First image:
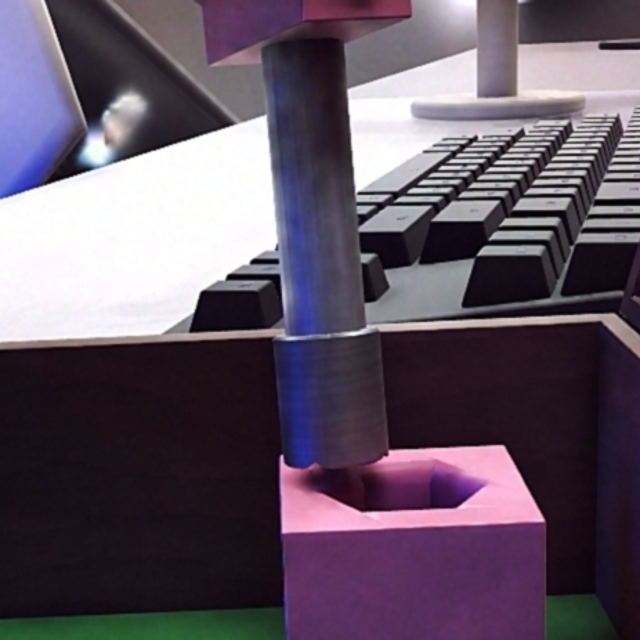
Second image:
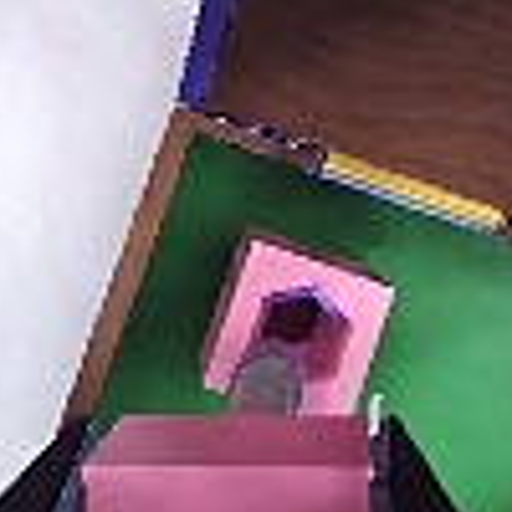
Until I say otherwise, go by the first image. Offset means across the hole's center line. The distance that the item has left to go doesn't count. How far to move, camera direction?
3 mm toward the camera.
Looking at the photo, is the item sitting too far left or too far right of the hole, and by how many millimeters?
Too far left, 7 mm
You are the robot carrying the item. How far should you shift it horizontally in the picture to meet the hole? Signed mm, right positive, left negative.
+7 mm
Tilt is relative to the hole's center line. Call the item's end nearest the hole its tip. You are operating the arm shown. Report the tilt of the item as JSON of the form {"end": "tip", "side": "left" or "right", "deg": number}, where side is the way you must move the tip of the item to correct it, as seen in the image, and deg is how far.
{"end": "tip", "side": "left", "deg": 3}
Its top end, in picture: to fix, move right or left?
right
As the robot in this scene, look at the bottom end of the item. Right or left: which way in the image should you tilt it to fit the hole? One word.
left
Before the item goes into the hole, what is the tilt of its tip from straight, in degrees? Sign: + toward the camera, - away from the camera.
+8°
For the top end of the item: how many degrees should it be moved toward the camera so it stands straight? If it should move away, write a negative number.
+8°
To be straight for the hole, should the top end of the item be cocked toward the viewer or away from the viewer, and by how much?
Toward the viewer, 8°
